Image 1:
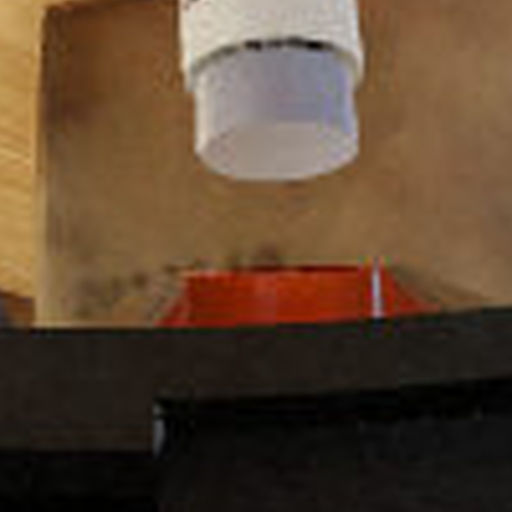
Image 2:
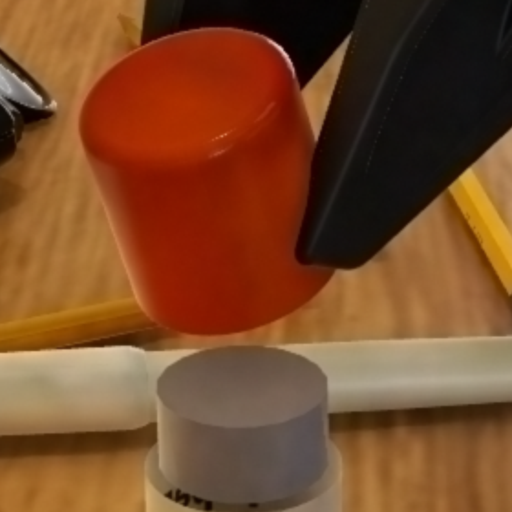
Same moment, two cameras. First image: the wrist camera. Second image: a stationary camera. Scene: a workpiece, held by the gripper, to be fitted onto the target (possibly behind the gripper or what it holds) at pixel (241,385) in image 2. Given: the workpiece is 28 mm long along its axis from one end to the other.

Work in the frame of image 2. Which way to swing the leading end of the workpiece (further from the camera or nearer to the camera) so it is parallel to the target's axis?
nearer
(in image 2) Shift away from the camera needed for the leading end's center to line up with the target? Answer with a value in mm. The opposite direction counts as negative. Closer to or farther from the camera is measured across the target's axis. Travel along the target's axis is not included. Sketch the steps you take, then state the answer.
Image 2: leading end at (238, 263), target at (241, 385)
Image 1: leading end at (284, 269), target at (278, 153)
Let g be the gap along the axis, d the offset away from image 2's camera, and s the offset to the right in image 2
s ≈ 0.0 mm
In image 2 it looks 15.1 mm out along the axis: 0.88 g + 0.48 d = 15.1
In image 1 it looks 15.8 mm out along the axis: 0.93 g - 0.28 d - 0.25 s = 15.8
Solving: g = 17.0 mm, d = 0.2 mm
Answer: -0.2
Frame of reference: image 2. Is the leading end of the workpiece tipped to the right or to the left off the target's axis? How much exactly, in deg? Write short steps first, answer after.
Leading end at (238, 263)
20 mm back along its center line: (196, 137)
If it were straight, that would be at (235, 113)
The difference has a component of 39.3 px to the left
At about 8.35 px/mm, that's 39.3 / 8.35 = 4.7 mm
Its back end leans asin(4.7 / 20) = 14° that way, so its leading end points to the right
Answer: 14 degrees right
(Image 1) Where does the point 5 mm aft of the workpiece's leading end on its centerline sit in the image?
(285, 306)
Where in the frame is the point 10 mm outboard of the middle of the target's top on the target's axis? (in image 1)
(282, 220)
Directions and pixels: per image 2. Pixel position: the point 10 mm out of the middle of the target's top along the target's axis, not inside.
(239, 314)
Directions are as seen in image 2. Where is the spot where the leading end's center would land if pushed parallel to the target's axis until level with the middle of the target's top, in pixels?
(241, 384)
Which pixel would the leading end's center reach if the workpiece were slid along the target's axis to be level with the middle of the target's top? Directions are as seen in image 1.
(278, 152)
